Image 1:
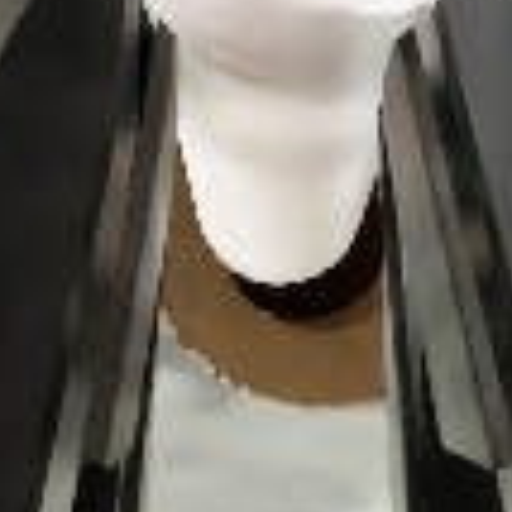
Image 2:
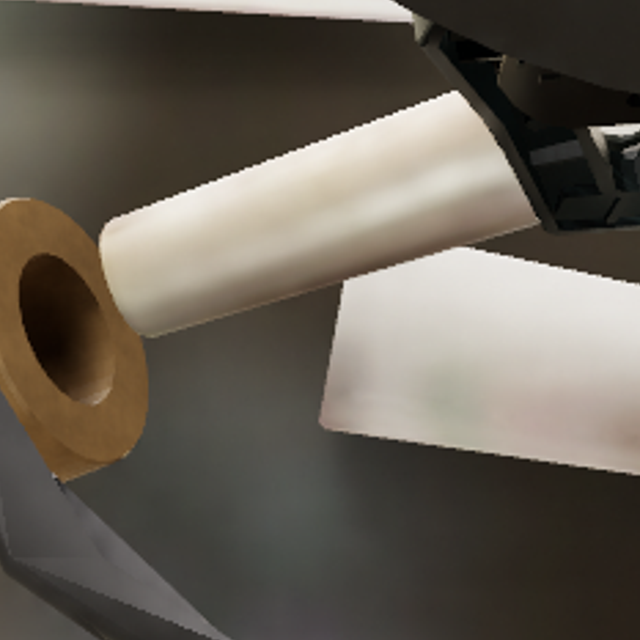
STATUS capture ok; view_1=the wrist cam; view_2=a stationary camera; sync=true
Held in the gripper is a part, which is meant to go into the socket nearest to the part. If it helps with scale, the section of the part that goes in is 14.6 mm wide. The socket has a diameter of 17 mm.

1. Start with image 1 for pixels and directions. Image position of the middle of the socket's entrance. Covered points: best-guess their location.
(321, 229)
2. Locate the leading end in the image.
(280, 206)
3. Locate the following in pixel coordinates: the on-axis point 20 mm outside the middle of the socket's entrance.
(340, 230)
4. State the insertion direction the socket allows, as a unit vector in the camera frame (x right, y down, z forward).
[-0.11, 0.02, 0.99]
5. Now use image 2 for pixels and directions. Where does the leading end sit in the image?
(124, 281)
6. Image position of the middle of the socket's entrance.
(67, 328)
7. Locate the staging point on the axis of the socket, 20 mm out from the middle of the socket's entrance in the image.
(223, 265)
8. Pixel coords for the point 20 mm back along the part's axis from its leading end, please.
(297, 223)
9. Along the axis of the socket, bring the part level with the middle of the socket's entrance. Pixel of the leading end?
(73, 301)
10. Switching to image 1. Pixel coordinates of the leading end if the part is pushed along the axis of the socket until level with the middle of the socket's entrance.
(275, 206)
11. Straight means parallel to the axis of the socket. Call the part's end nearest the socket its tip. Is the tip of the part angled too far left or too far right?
Too far right
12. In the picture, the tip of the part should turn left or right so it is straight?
left
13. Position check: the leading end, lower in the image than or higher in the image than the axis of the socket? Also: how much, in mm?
1.9 mm higher
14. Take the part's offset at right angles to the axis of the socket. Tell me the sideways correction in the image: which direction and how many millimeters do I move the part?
Right, 3.8 mm
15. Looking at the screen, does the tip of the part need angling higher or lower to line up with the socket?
Higher
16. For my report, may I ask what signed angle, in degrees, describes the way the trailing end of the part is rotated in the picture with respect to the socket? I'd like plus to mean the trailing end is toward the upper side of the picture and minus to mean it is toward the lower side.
+12°
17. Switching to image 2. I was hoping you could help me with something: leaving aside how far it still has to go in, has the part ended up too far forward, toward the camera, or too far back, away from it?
back
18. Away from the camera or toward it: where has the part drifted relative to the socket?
Away from it
